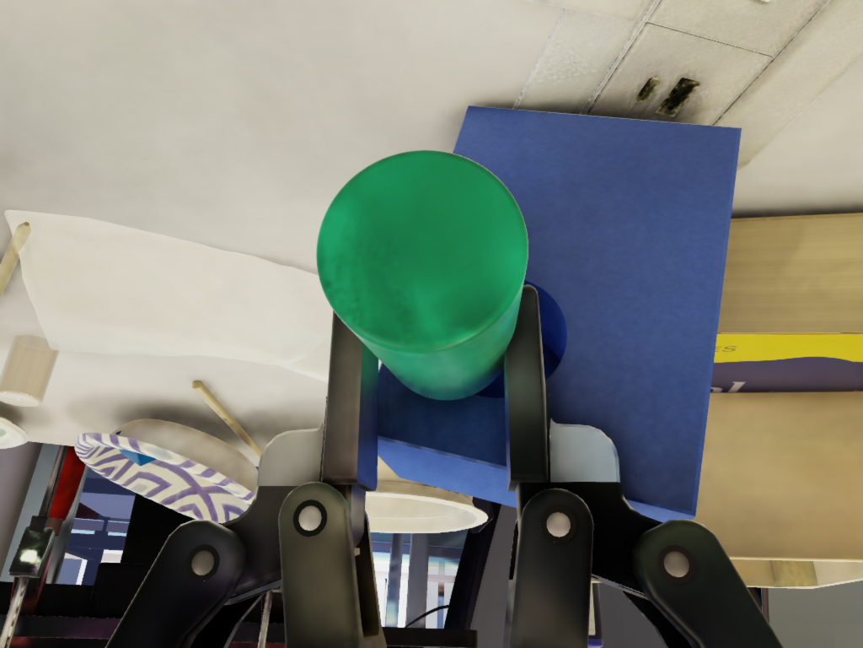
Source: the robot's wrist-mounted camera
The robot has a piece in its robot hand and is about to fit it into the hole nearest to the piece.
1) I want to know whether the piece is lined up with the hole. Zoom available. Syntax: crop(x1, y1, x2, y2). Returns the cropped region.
crop(280, 0, 780, 500)
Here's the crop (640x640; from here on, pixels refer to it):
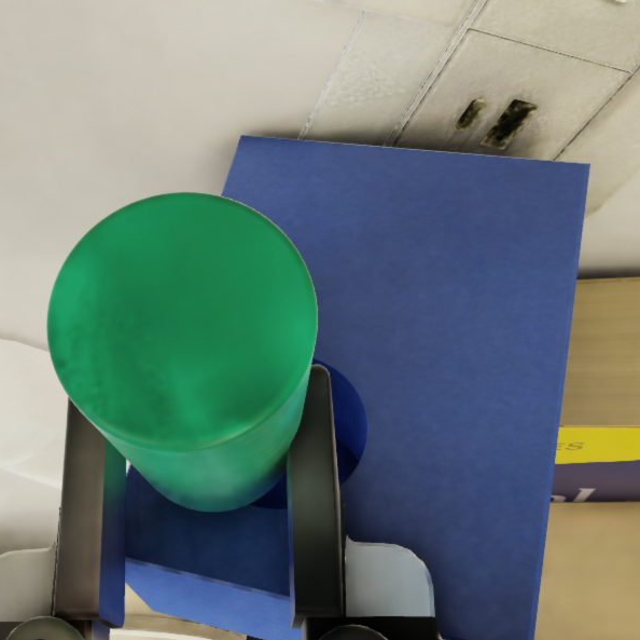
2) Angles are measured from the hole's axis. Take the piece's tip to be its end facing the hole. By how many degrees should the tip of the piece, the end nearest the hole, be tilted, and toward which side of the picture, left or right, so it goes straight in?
2° to the right
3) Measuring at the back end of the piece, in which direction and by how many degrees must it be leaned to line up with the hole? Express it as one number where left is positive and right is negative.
+2°
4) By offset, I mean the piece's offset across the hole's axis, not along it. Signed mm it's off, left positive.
11.5 mm
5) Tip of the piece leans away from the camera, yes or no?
Yes
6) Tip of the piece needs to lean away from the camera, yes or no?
No
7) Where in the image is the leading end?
(213, 429)
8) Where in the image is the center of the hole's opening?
(279, 427)
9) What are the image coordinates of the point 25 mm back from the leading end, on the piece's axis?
(202, 394)
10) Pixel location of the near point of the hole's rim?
(303, 505)
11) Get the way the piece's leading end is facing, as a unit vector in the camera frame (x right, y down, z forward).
[0.09, 0.22, 0.97]
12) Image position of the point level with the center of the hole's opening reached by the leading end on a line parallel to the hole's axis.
(219, 443)
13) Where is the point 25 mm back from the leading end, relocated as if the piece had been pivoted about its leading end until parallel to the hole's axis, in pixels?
(187, 358)
